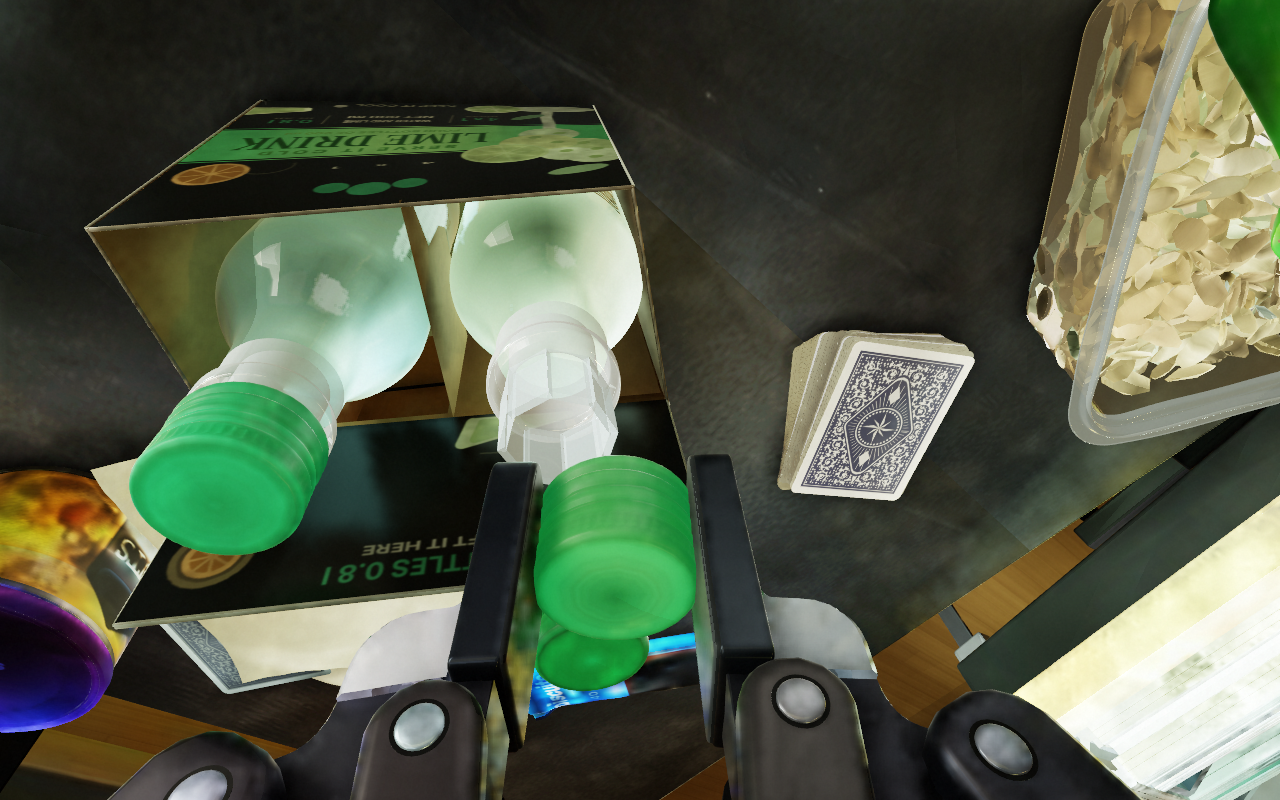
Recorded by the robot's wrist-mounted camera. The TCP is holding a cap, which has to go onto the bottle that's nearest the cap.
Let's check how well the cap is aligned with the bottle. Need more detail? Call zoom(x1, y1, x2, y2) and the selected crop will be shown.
zoom(420, 340, 780, 700)
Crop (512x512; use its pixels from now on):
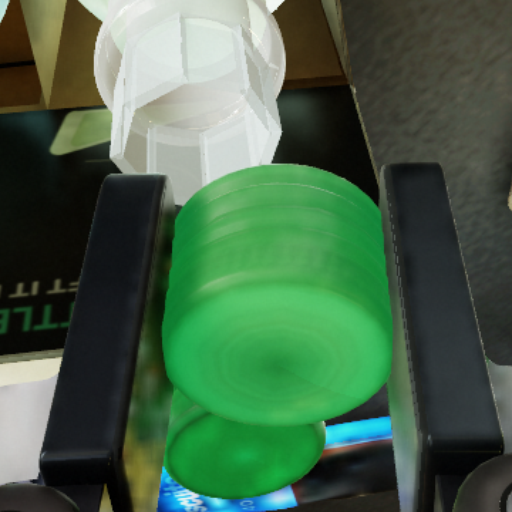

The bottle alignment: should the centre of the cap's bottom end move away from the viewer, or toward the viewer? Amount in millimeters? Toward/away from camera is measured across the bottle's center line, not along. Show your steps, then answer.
Leading end at (280, 235), bottle at (195, 144)
Gap along the axis ≈ 7.0 mm
Pushed straight on, it lands at (274, 197)
Its miss has a component of 61.9 px away from the viewer
Scale that way ≈ 6.47 px/mm
Offset = 61.9 / 6.47 = 9.6 mm
Answer: Toward, 9.6 mm

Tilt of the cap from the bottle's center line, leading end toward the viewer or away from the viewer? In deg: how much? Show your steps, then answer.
Leading end at (280, 235)
10 mm back along its center line: (279, 301)
If it were straight, that would be at (290, 298)
The difference has a component of 2.5 px away from the viewer
At about 6.44 px/mm, that's 2.5 / 6.44 = 0.4 mm
Its back end leans asin(0.4 / 10) = 2° that way, so its leading end points toward the viewer
Answer: Toward, 2°

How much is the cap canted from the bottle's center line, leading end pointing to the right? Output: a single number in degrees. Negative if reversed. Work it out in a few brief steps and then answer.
Leading end at (280, 235)
10 mm back along its center line: (279, 301)
If it were straight, that would be at (290, 298)
The difference has a component of 10.9 px to the left
At about 9.15 px/mm, that's 10.9 / 9.15 = 1.2 mm
Its back end leans asin(1.2 / 10) = 7° that way, so its leading end points to the right
Answer: 7

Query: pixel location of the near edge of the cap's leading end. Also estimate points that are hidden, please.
(273, 154)

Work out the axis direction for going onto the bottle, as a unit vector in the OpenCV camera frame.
[-0.14, -0.55, 0.83]

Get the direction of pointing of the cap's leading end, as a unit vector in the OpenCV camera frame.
[-0.02, -0.59, 0.81]

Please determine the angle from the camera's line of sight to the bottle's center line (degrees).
37°
